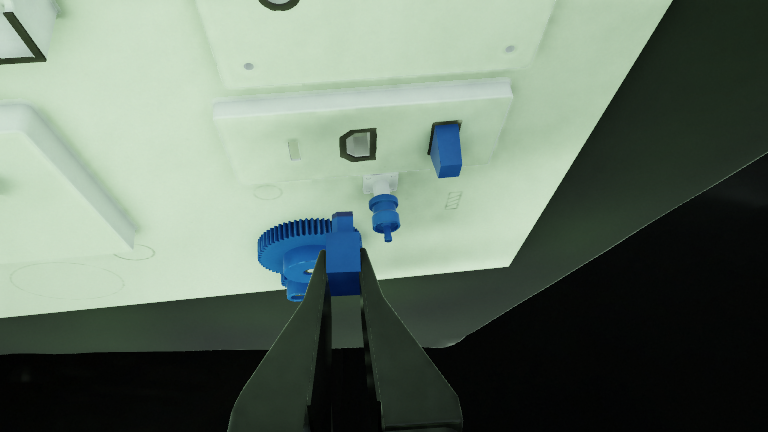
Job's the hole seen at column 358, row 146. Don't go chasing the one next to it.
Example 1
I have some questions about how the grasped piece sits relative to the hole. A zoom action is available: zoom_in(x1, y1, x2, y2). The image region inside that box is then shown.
zoom_in(190, 80, 440, 330)
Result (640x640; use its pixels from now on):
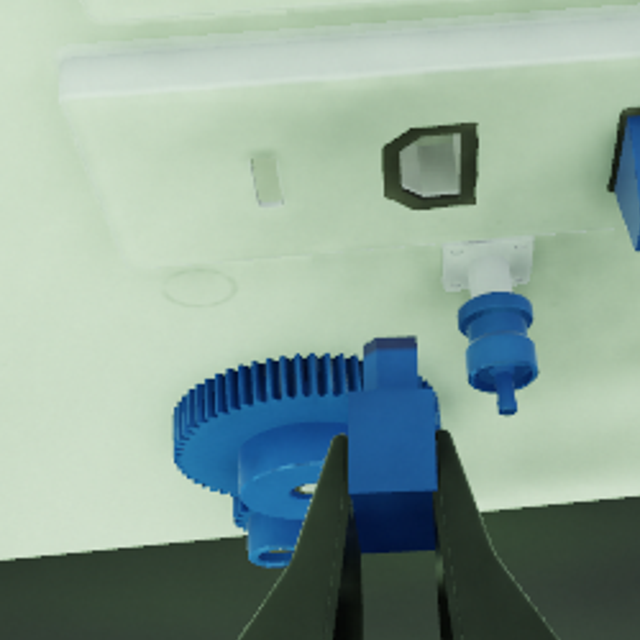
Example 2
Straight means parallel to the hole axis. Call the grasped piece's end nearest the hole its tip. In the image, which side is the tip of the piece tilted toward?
Right
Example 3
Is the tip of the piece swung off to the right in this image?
Yes.
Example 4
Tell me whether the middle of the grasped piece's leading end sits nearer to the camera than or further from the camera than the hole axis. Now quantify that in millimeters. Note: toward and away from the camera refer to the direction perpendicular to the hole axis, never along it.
0.7 mm nearer
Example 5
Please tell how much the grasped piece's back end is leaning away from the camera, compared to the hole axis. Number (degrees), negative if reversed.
-4
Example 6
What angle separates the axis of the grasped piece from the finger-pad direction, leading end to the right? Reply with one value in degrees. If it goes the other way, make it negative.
0
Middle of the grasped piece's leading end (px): (390, 366)
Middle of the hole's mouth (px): (430, 169)
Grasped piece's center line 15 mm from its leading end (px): (393, 453)
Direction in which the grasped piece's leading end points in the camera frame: [-0.06, -0.85, 0.52]
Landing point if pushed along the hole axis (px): (372, 172)
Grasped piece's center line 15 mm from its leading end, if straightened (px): (399, 455)
